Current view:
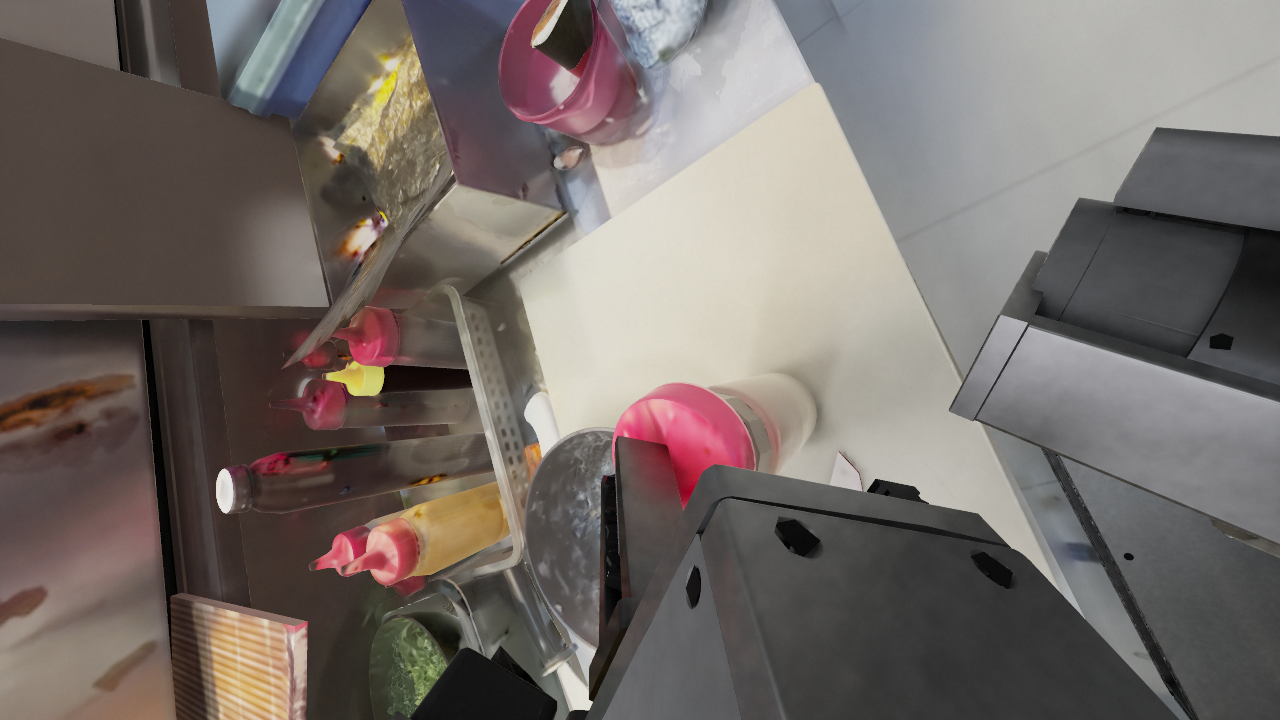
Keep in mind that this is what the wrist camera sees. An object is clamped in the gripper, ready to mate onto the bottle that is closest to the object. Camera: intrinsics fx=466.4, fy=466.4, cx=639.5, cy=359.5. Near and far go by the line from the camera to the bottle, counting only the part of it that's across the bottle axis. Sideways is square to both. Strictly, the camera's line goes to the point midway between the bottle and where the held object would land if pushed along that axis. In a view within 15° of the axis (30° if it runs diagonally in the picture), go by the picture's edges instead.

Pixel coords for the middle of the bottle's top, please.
(700, 454)
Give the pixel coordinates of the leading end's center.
(688, 450)
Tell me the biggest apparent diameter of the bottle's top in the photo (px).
124
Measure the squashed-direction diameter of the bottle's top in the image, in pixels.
108
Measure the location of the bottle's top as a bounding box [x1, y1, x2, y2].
[648, 394, 758, 515]
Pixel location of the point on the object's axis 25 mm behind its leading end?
(656, 472)
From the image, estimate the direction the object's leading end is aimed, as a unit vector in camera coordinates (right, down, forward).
[0.58, -0.20, 0.79]
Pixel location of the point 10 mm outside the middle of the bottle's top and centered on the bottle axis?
(690, 458)
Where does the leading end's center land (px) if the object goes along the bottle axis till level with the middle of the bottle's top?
(698, 447)
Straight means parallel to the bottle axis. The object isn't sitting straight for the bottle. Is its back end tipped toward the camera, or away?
Away
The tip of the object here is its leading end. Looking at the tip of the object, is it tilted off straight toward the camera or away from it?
Toward
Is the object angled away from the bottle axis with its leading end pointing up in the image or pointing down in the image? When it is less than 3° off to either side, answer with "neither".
up
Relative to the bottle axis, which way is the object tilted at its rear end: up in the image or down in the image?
down
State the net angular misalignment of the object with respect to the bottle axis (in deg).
13.2
